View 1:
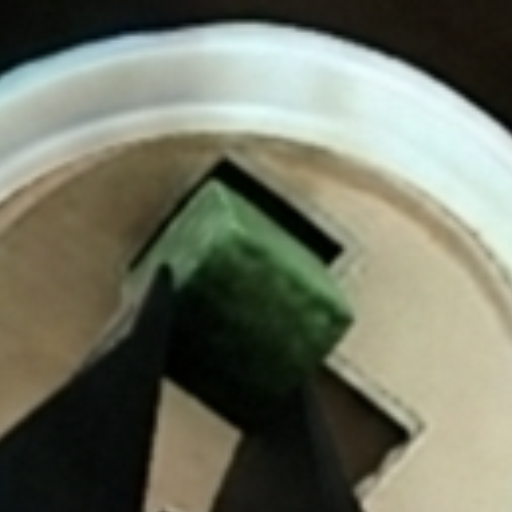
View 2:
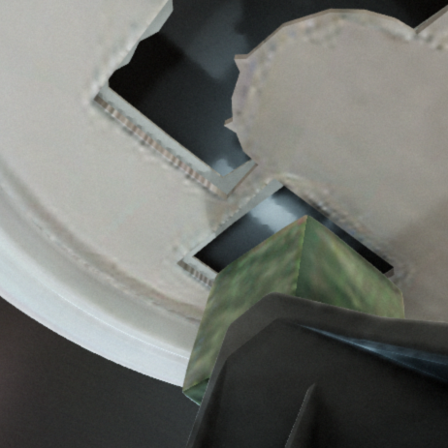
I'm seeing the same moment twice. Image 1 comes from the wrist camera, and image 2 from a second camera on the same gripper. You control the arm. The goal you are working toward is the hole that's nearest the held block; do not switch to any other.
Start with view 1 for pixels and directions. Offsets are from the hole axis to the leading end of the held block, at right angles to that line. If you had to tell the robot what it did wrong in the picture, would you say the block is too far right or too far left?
I'd say it's too far left.
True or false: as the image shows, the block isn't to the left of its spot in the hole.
False
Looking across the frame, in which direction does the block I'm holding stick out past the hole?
To the left.
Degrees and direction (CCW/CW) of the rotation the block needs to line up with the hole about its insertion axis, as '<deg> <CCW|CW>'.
2 CCW
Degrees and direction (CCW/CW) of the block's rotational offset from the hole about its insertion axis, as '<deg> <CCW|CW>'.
2 CW
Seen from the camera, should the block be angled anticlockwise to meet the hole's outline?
Yes
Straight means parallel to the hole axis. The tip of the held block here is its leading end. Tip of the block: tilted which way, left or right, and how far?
4° to the left
